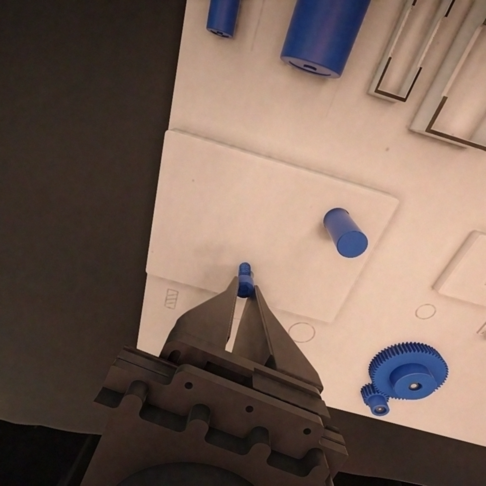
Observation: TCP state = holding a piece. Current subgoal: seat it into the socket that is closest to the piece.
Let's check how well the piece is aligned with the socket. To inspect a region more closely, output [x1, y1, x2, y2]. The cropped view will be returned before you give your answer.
[200, 220, 300, 320]
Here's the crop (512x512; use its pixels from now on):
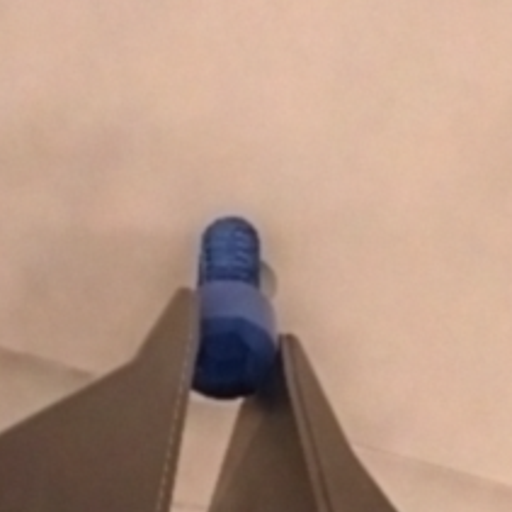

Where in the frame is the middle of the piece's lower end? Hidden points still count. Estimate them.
[231, 242]

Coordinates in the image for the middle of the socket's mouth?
[245, 284]

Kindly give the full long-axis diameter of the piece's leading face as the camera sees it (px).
59 px

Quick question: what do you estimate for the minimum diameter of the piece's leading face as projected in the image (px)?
51 px

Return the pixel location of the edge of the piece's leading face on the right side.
[260, 245]

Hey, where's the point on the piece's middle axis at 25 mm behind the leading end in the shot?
[226, 344]

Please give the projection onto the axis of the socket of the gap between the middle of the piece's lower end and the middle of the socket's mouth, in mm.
2.1 mm

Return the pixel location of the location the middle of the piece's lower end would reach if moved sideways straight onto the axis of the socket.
[244, 292]

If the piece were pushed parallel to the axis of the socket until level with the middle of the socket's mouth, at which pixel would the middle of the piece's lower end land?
[231, 234]

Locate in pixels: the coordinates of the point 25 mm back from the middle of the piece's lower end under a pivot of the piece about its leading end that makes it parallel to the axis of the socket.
[217, 345]

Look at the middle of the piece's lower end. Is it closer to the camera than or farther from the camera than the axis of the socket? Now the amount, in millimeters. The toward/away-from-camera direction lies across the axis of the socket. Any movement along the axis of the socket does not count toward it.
closer, 8.0 mm

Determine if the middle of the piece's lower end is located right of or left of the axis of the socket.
left

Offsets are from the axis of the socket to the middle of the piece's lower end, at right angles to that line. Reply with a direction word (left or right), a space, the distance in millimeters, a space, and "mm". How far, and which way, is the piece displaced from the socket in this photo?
left 2.8 mm

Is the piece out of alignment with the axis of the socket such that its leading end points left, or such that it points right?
left

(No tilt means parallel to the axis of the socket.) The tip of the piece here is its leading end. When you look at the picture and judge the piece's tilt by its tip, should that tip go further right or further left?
The tip should go further right.

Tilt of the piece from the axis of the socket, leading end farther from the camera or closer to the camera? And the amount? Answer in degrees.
farther, 1°

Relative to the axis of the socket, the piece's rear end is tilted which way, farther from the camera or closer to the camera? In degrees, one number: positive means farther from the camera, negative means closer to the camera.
-1

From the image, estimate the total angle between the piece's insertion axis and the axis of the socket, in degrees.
3°
